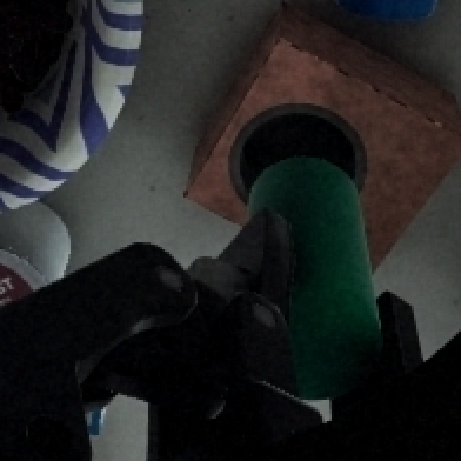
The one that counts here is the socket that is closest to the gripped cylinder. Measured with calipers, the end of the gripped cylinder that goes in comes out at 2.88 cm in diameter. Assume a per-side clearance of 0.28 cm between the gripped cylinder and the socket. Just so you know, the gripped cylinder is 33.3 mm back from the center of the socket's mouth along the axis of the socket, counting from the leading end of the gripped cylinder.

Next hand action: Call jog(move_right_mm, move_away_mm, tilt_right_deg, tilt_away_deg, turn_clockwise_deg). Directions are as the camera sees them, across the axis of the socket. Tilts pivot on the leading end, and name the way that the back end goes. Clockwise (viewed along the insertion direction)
jog(-1.8, 5.3, -1, 1, 0)

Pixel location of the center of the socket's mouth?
x=297, y=166

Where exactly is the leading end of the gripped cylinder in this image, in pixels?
x=303, y=205

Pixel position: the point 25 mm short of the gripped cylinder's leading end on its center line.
x=305, y=255

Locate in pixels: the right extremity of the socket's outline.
x=356, y=167

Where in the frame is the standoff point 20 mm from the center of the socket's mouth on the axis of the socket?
x=297, y=199

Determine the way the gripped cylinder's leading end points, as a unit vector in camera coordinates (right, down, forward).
[0.08, -0.40, 0.91]

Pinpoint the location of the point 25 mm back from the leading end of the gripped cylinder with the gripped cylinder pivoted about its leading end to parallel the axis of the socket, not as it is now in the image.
x=303, y=257

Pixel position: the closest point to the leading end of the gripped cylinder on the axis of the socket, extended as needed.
x=296, y=223

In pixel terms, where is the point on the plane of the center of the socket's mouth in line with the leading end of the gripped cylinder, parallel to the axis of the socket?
x=303, y=150

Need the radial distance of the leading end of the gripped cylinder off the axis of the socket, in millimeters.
6 mm
